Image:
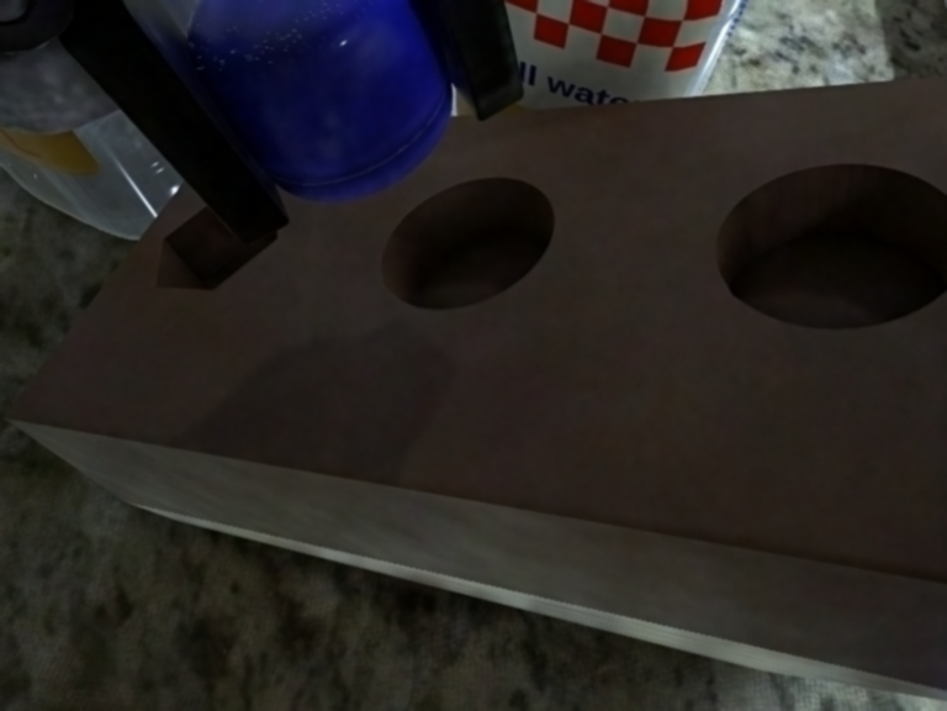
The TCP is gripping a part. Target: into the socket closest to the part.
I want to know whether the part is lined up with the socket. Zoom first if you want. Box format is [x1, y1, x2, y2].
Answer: [100, 0, 650, 550]
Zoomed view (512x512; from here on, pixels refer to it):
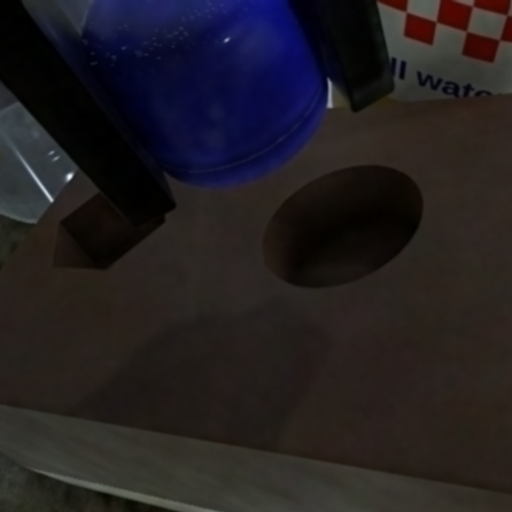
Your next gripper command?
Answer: Swing the part's rear end 9 degrees to the far side, pivoting on its leading end. Shift the part 0.0073 m right and 0.0031 m to the far side. Then guide it straight in.
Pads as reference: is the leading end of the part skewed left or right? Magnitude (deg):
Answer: 0 degrees
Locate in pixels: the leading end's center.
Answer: (242, 120)
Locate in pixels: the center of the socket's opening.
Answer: (339, 222)
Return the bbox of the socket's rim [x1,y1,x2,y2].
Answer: [262, 165, 423, 287]
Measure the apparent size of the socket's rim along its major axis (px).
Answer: 172 px
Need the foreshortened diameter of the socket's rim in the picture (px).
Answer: 108 px
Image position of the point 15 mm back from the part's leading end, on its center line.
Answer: (199, 38)
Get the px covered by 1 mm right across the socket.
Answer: 5.3
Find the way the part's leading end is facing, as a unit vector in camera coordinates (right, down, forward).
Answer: [0.26, 0.50, 0.83]
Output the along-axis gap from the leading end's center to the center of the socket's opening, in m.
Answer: 0.0291 m
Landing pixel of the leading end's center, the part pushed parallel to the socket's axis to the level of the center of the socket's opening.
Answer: (309, 249)
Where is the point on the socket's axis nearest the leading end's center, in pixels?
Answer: (279, 90)
